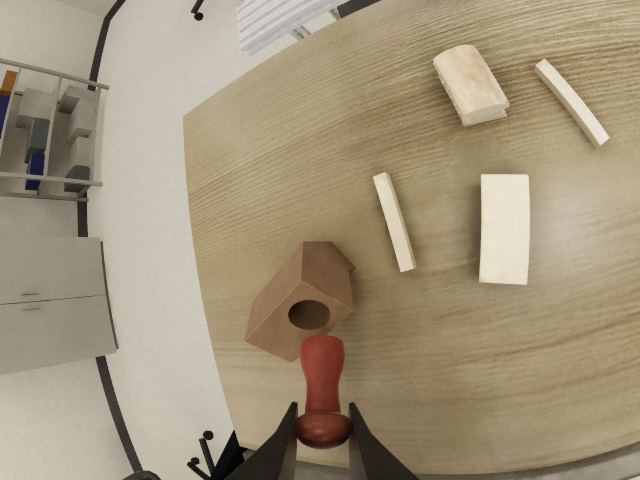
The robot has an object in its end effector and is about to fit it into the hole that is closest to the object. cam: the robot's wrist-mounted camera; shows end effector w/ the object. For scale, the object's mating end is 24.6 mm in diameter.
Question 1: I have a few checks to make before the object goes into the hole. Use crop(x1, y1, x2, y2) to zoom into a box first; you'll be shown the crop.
crop(200, 270, 410, 480)
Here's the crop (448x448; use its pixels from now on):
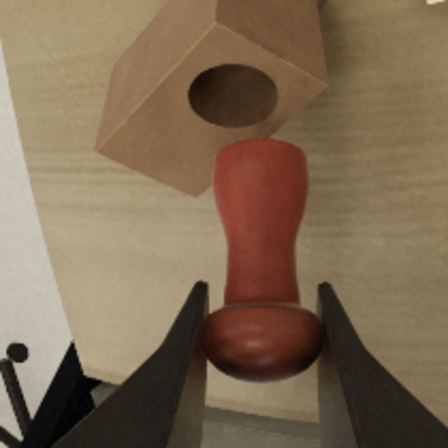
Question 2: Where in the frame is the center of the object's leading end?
(260, 158)
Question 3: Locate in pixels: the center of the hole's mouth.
(233, 97)
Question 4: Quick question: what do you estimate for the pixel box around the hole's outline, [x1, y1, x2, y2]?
[187, 64, 278, 127]
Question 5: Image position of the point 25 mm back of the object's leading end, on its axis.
(261, 250)
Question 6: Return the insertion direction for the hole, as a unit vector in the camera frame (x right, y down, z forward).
[-0.01, -0.51, 0.86]
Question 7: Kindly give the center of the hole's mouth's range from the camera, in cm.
18.7 cm
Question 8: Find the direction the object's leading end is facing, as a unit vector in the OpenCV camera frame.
[0.00, -0.70, 0.71]
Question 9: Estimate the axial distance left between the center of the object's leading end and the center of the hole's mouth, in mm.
22.2 mm
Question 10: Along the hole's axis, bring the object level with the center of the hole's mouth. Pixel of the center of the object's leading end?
(259, 98)
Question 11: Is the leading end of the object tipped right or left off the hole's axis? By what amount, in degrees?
right, 1°
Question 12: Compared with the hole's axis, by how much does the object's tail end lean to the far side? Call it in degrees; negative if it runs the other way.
14
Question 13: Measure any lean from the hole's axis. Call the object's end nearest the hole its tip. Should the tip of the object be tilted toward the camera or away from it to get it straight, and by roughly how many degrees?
Away from the camera, 14°
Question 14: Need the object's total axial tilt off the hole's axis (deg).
14°
